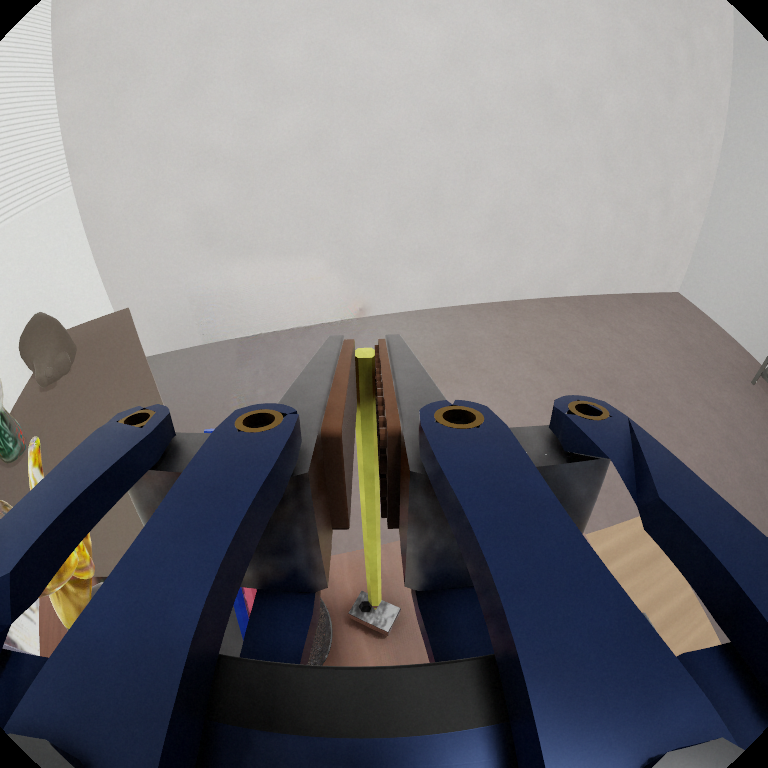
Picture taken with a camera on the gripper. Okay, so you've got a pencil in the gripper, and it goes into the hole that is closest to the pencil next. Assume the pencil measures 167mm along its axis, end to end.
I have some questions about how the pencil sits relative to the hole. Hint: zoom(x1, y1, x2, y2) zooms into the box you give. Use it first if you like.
zoom(330, 560, 430, 660)
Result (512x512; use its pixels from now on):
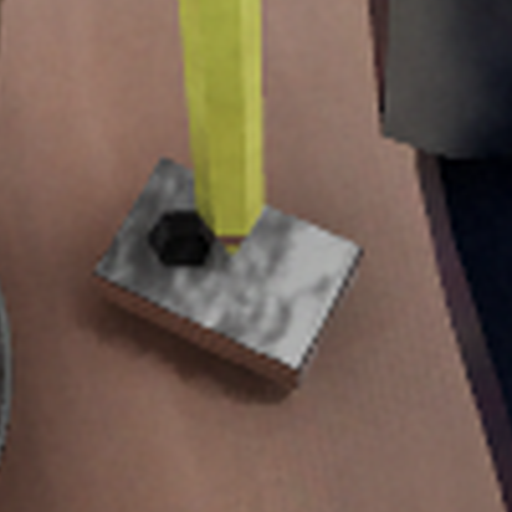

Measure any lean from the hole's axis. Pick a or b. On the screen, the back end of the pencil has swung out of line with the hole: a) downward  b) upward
b

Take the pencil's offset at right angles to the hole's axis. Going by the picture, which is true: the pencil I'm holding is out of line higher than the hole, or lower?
lower

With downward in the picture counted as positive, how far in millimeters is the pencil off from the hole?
+2.1 mm

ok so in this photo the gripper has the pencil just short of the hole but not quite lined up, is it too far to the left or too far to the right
too far to the right

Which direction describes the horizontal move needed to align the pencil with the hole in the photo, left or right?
Left
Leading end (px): (232,249)
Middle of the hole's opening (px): (181,239)
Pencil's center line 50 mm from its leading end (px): (222,54)
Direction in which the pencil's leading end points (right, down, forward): [0.00, 0.86, 0.51]

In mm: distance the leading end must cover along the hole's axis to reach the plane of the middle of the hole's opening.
Can't tell exactly from nearly end-on: roughly 0 to 11 mm. A look from the side would settle it.
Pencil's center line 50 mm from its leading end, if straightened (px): (220,152)
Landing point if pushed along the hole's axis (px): (233,256)
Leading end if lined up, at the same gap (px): (179,232)
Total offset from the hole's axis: 6.6 mm
